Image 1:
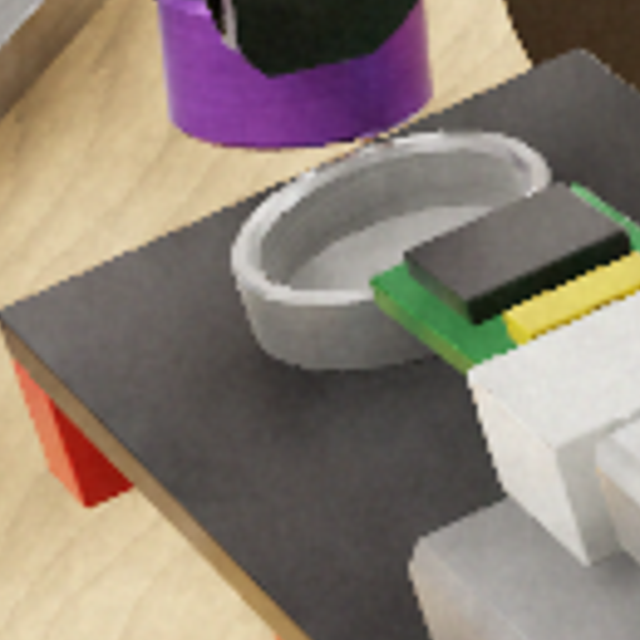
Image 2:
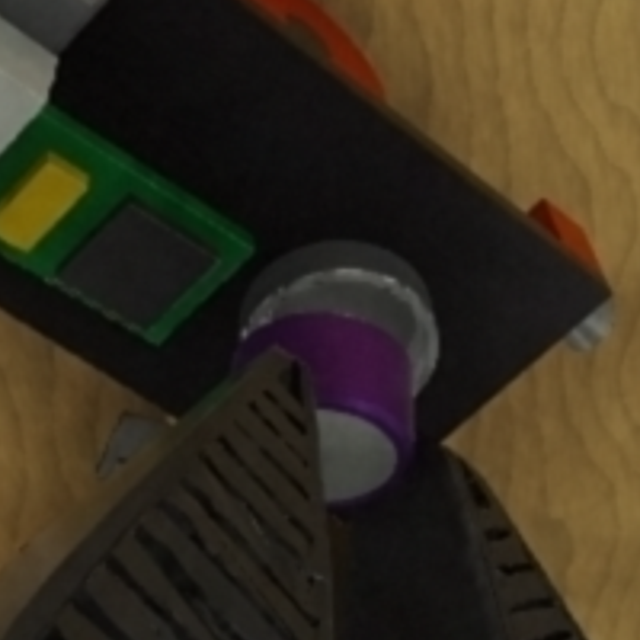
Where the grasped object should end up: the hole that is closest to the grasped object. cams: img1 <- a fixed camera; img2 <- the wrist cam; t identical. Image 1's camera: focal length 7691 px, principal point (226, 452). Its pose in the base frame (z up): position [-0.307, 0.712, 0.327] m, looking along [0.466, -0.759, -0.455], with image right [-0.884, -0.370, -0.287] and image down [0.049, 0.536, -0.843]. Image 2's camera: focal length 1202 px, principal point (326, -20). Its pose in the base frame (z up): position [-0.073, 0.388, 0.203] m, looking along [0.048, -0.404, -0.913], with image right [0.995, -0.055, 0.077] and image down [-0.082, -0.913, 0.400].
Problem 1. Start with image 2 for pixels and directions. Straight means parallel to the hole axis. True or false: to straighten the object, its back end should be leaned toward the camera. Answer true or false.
true
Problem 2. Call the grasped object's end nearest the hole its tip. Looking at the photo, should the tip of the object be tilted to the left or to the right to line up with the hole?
To the left.
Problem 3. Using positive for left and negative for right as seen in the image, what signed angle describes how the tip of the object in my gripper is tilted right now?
-8°
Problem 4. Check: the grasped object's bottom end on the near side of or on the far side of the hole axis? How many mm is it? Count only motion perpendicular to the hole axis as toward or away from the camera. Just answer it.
Near side, 11 mm
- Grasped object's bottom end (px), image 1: (301, 110)
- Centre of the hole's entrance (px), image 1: (389, 214)
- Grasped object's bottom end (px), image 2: (322, 366)
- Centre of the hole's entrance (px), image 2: (339, 352)
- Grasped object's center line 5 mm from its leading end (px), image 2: (320, 410)
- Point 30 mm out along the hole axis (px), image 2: (368, 574)
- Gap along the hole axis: 15 mm
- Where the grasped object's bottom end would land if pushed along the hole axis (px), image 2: (312, 274)
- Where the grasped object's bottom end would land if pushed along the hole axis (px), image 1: (362, 297)
